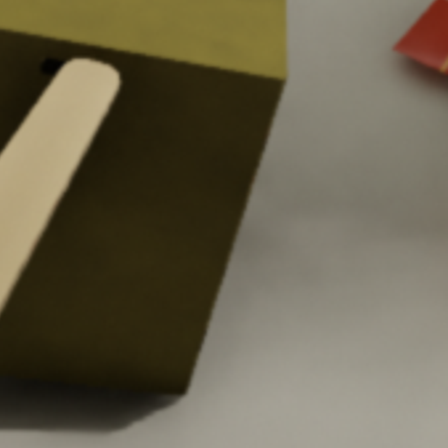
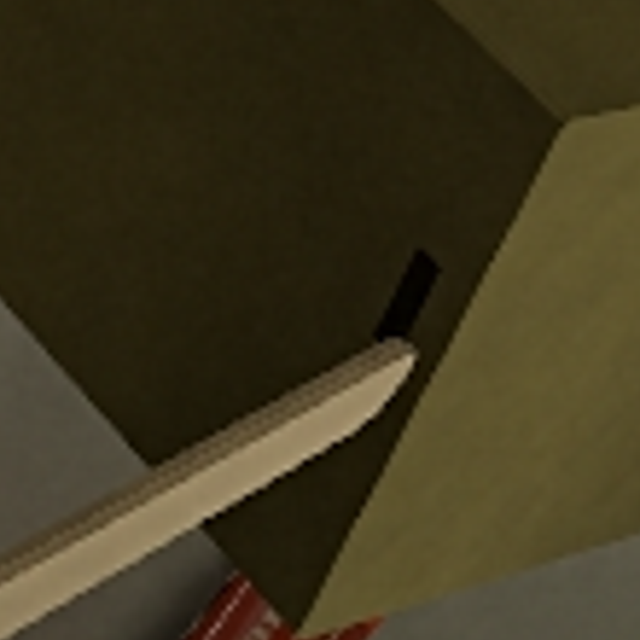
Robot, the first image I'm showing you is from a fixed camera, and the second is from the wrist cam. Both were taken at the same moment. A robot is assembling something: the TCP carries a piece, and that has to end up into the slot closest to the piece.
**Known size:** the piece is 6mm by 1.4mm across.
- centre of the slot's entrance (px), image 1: (72, 70)
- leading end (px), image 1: (97, 68)
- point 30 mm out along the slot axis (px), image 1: (11, 307)
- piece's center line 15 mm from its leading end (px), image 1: (58, 130)
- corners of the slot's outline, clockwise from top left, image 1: (41, 56), (106, 68), (103, 83), (38, 72)
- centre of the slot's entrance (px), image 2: (407, 302)
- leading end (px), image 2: (393, 372)
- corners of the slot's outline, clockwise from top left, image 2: (419, 243), (442, 267), (394, 360), (371, 336)
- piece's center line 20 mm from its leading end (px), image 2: (229, 466)
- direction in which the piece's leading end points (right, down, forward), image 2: [0.40, -0.02, 0.92]
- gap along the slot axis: 2 mm
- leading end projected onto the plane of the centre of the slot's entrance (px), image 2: (419, 365)
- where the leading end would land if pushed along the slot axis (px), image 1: (100, 54)
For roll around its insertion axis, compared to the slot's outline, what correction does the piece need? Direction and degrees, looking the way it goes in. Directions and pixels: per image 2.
Counterclockwise 4°
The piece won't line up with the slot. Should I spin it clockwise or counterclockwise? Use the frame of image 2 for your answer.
Spin it 4° counterclockwise.
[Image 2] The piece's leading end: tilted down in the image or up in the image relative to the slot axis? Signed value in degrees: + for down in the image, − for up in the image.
-7
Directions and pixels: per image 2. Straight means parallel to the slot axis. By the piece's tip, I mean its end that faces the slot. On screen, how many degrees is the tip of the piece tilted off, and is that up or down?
7°, up
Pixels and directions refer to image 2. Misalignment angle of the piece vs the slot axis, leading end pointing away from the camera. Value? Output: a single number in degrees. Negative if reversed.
16
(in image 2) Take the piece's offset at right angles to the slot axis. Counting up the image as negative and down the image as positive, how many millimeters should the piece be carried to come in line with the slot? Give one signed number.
-4 mm
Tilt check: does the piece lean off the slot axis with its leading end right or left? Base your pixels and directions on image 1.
right
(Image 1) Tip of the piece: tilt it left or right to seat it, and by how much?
Left by 8°
